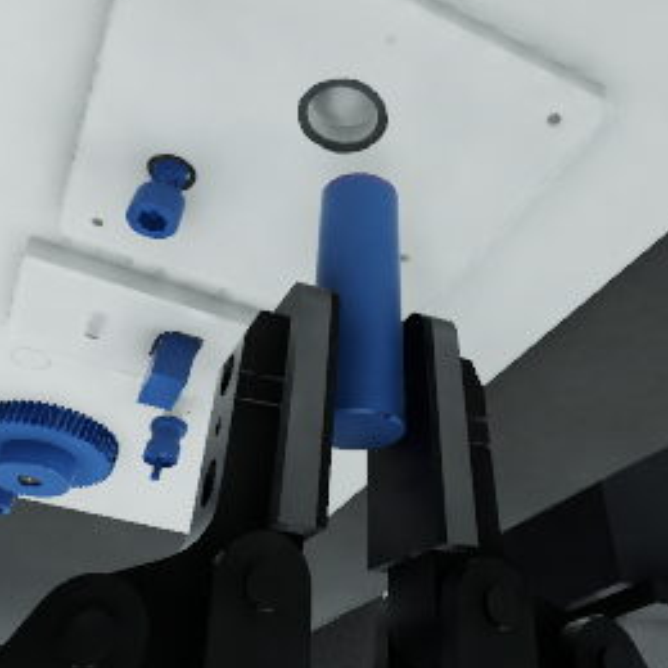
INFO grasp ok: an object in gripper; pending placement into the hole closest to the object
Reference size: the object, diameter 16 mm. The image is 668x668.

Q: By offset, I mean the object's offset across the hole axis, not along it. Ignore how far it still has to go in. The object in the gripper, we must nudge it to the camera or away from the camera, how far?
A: Away from the camera, 2.0 mm.
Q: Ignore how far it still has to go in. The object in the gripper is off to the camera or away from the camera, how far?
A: To the camera, 2.0 mm.
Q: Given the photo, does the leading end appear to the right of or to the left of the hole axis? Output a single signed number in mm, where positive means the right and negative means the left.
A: +5.7
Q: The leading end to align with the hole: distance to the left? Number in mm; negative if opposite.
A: +5.7
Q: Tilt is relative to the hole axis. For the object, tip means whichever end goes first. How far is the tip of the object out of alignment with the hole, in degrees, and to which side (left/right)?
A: 3 degrees, left
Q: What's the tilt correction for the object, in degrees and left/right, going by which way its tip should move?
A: 3° right
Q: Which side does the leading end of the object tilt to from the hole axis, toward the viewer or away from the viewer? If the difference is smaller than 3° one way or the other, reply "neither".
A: toward
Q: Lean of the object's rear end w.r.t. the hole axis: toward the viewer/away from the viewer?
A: away
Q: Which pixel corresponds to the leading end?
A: [359, 197]
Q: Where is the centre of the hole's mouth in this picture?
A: [342, 116]
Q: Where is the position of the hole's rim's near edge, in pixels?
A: [345, 86]
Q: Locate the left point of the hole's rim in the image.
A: [306, 113]
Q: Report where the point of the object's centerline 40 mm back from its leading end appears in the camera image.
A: [356, 376]
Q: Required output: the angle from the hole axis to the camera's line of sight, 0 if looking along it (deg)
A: 36°
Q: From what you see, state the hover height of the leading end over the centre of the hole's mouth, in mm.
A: 29.9 mm
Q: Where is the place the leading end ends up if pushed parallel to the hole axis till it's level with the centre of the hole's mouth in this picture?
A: [366, 112]
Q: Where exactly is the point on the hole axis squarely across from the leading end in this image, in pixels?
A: [331, 201]
